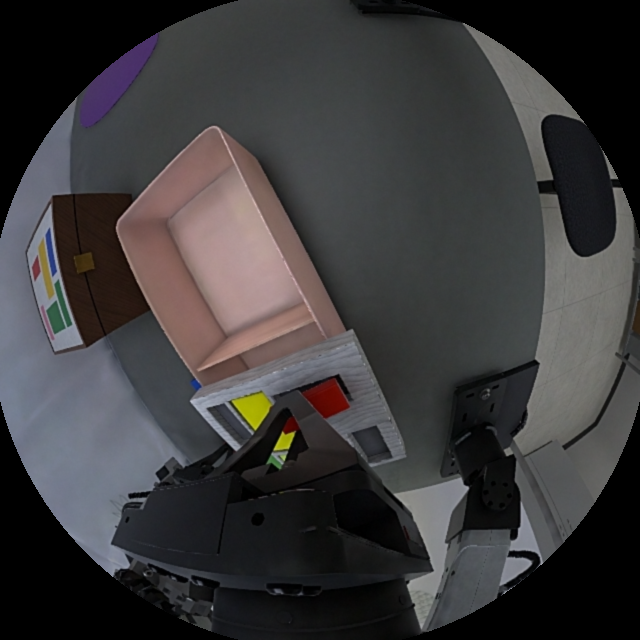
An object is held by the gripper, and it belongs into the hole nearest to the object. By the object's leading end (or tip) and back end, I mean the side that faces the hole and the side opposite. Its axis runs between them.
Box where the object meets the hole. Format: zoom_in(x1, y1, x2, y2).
zoom_in(230, 320, 400, 490)
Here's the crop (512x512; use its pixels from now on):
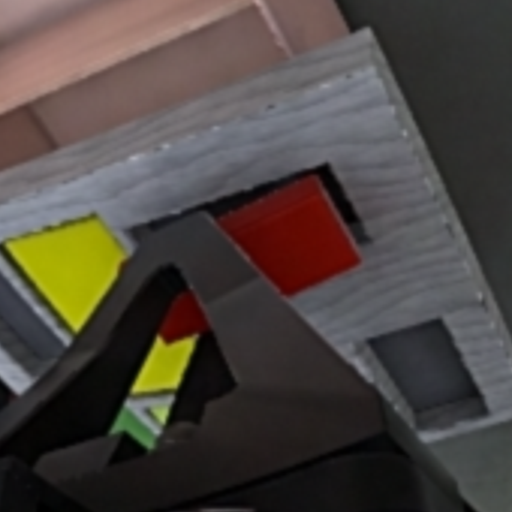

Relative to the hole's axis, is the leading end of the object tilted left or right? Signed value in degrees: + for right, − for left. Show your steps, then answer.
Leading end at [237, 254]
10 mm back along its center line: [238, 285]
If it were straight, that would be at [229, 290]
The difference has a component of 7.4 px right
At about 5.47 px/mm, that's 7.4 / 5.47 = 1.4 mm
Its back end leans asin(1.4 / 10) = 8° that way, so its leading end points left
Answer: -8

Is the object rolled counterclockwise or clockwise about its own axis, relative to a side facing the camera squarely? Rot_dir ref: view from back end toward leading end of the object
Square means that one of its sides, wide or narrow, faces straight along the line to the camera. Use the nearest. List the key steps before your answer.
Across its leading end, its midline runs from [143, 293] to [336, 208]
Square to the camera, that would run from [127, 256] to [346, 248]
So it's rolled about 27° counterclockwise
Answer: counterclockwise

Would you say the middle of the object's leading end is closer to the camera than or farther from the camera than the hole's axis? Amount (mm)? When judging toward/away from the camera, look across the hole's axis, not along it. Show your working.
Leading end at [237, 254], hole at [244, 238]
Gap along the axis ≈ 5.2 mm
Pushed straight in, it lands at [240, 237]
Its miss has a component of 1.1 px closer to the camera
Scale that way ≈ 3.59 px/mm
Offset = 1.1 / 3.59 = 0.3 mm
Answer: 0.3 mm closer

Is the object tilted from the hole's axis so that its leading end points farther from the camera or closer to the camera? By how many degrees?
9° farther

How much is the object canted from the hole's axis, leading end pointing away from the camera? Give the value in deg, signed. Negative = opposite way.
9
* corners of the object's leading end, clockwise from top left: [118, 260], [315, 171], [356, 242], [168, 323]
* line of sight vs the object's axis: 36°
